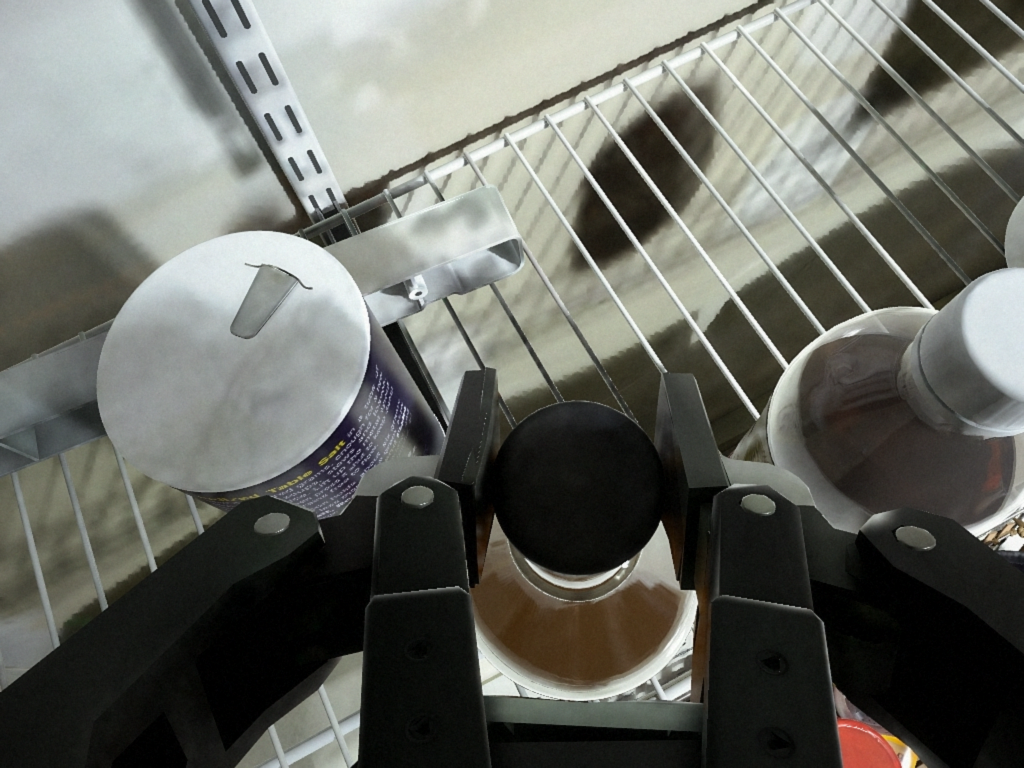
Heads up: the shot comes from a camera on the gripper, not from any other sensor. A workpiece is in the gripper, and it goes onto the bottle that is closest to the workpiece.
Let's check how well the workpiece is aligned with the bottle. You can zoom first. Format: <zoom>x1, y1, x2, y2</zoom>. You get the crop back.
<zoom>420, 350, 740, 670</zoom>
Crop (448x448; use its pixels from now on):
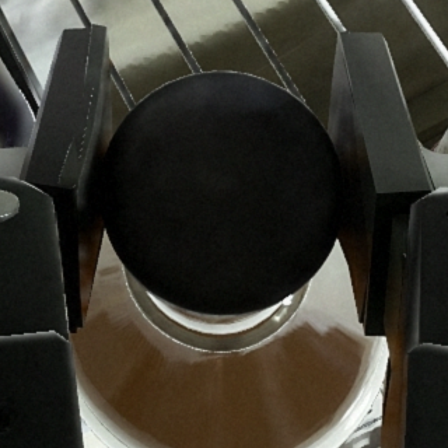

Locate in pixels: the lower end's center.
[219, 199]

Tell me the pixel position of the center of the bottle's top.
[217, 236]

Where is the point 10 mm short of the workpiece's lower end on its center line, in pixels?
[221, 189]

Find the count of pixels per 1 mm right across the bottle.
7.0

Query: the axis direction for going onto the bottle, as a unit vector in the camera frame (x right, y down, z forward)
[0.08, 0.37, 0.93]

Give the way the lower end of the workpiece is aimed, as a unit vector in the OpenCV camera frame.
[0.06, 0.26, 0.96]

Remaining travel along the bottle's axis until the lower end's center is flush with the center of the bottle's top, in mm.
Can't tell exactly when looking along the axis: probably 2 to 19 mm. A look from the side would help.

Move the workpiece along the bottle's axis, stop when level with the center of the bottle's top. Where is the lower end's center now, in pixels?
[218, 221]

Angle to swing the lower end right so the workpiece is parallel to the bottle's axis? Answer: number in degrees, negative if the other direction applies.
1.3

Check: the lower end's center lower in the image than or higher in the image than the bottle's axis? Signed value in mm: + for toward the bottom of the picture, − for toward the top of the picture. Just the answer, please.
-2

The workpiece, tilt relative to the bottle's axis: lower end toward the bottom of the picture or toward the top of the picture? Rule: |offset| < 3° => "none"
up

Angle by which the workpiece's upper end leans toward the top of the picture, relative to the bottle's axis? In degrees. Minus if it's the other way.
-6.8

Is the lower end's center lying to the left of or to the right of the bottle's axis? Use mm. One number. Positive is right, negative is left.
0
